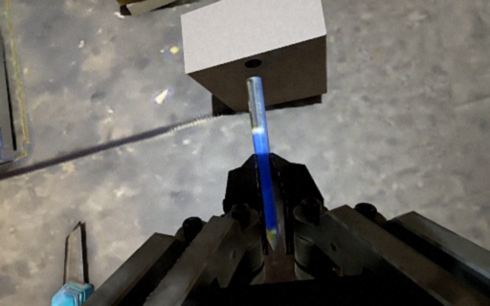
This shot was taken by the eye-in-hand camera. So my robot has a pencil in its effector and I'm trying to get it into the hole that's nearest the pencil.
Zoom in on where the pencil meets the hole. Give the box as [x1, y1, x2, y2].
[190, 40, 290, 140]
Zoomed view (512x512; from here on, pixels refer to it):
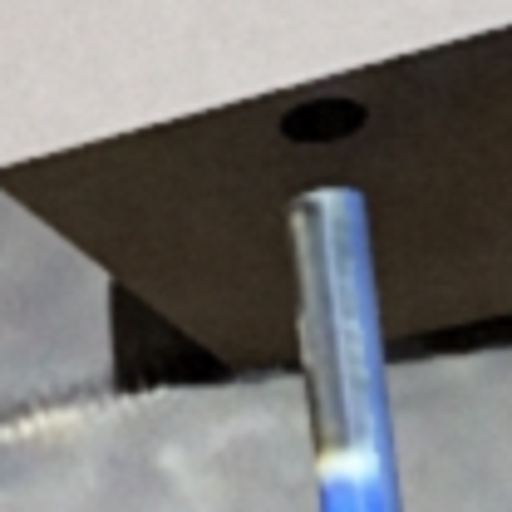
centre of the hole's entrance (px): (322,121)
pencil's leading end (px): (323,201)
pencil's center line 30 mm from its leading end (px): (359,489)
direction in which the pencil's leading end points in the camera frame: [-0.12, -0.99, 0.00]
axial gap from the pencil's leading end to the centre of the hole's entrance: 7.0 mm
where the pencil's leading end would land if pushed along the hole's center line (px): (316,139)

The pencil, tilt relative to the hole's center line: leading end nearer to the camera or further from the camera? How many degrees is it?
nearer, 9 deg

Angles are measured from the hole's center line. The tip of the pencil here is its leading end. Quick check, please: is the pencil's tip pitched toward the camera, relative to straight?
Yes

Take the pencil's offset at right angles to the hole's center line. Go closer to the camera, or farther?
Closer.
